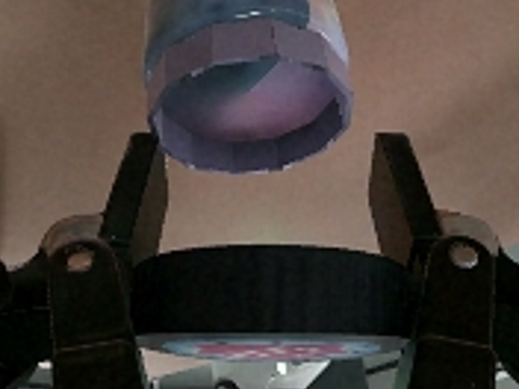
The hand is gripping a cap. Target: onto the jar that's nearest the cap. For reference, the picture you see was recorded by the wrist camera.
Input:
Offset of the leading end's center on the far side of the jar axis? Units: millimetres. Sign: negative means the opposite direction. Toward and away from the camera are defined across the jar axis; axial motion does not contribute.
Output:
2.5
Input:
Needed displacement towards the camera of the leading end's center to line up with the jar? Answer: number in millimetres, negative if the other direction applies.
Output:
2.5
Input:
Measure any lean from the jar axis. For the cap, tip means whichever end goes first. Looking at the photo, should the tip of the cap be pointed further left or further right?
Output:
It should be pointed further left.
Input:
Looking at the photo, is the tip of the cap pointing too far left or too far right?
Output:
It's pointing too far right.
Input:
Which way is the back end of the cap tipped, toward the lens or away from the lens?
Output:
Away from the lens
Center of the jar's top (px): (252, 124)
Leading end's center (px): (271, 282)
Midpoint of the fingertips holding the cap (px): (273, 164)
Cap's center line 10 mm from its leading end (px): (270, 333)
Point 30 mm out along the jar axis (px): (267, 252)
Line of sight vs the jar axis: 55°
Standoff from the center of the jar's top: 35.4 mm
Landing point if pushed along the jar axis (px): (252, 130)
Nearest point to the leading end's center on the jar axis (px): (271, 278)
